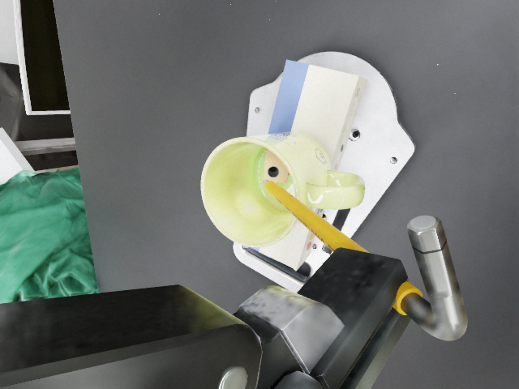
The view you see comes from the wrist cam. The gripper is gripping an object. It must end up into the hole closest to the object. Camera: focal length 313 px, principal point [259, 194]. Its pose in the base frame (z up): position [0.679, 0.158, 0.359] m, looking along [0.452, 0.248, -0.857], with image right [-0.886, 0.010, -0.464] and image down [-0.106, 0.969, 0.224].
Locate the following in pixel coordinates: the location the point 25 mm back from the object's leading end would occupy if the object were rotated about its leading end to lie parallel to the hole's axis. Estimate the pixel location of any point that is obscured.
[265, 191]
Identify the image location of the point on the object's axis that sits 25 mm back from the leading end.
[276, 191]
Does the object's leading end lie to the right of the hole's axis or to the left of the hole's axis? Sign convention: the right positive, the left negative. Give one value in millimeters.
-5.3
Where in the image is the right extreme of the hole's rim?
[278, 172]
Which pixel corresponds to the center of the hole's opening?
[273, 172]
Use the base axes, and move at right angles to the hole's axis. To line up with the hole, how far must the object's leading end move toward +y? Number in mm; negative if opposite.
0.7
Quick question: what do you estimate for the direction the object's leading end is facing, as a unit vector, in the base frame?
[0.66, -0.01, -0.75]
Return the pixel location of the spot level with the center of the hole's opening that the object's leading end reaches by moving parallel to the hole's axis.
[266, 171]
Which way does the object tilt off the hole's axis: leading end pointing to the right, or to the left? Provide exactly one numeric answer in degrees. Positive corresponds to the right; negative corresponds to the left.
-15
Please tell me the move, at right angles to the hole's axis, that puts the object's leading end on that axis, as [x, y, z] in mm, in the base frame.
[-4.8, 0.7, -2.3]
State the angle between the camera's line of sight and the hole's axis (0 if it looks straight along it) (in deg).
10
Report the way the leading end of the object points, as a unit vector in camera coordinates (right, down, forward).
[-0.23, -0.24, 0.94]
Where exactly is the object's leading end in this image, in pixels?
[266, 182]
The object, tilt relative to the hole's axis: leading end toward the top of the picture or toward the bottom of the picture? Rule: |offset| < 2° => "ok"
ok
